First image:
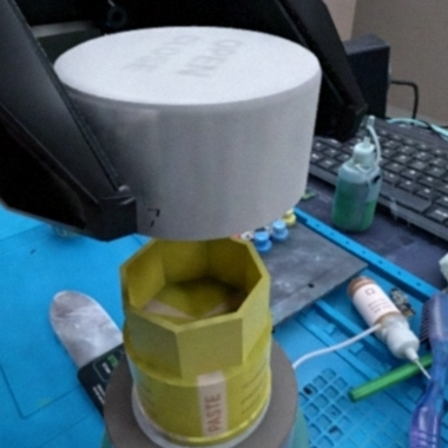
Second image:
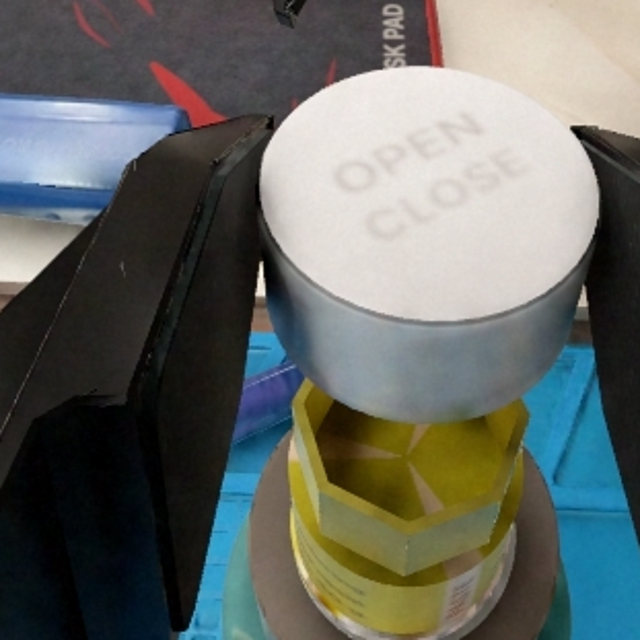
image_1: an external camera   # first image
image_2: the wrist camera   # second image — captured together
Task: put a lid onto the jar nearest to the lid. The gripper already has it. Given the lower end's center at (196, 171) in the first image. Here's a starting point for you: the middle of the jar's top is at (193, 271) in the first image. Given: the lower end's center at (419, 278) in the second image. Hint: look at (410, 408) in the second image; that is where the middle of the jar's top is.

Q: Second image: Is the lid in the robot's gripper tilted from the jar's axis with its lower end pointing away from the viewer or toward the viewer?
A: Toward
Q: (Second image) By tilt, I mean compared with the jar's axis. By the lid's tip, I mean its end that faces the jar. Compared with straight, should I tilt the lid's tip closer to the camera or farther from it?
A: Farther from the camera.
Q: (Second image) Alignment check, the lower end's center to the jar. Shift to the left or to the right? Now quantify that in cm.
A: 0.04 cm right
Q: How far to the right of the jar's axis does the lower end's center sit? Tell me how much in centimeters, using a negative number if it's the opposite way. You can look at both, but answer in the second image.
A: -0.04
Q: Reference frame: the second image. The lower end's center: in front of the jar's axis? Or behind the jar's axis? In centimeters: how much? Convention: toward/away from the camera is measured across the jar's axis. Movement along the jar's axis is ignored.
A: 0.37 cm behind
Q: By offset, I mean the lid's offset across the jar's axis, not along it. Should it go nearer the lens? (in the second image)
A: Yes
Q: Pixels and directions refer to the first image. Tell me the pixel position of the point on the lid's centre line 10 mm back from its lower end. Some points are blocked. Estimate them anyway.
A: (192, 109)
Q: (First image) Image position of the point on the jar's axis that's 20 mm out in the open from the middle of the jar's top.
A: (184, 183)
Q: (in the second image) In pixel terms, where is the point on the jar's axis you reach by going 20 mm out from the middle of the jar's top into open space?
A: (418, 324)
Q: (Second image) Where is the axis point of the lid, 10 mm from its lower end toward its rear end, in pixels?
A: (424, 220)
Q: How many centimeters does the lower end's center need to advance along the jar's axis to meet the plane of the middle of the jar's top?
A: 2.37 cm
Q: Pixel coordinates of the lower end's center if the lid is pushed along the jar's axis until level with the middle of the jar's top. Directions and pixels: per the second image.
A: (410, 381)
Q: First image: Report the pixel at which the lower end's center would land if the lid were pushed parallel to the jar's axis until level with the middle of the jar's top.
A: (204, 281)
